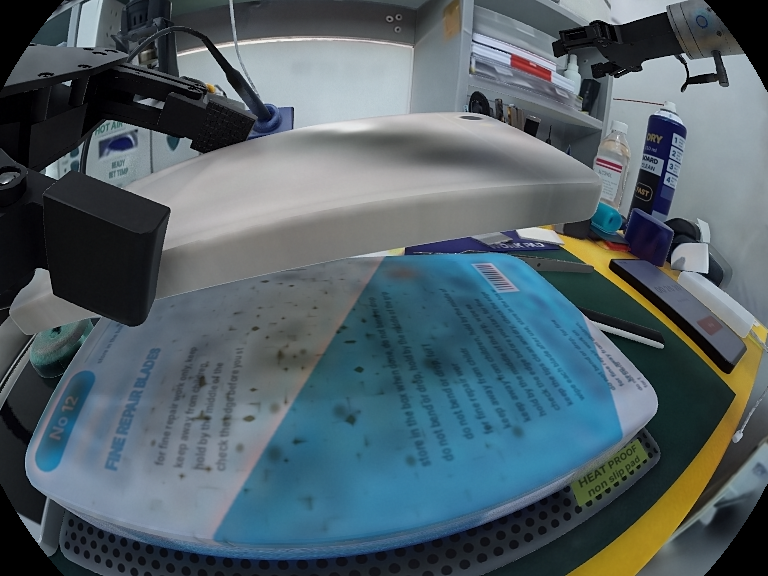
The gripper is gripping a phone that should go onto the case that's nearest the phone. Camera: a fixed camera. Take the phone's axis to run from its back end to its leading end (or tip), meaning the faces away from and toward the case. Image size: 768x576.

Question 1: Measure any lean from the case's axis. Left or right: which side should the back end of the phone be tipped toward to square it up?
Right
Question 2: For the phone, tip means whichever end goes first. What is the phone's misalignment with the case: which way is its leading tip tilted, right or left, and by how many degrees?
Right, 10 degrees
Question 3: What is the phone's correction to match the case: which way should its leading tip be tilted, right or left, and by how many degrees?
Left, 10 degrees
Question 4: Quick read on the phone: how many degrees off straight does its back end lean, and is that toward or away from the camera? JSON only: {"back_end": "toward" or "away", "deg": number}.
{"back_end": "toward", "deg": 9}
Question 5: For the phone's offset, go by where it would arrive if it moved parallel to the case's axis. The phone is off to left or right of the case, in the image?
Left
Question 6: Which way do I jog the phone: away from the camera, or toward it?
toward
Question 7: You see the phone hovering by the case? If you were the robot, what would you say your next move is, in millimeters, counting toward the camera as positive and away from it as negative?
+13.0 mm
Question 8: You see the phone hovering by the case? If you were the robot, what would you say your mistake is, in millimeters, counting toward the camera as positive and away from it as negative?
-13.0 mm
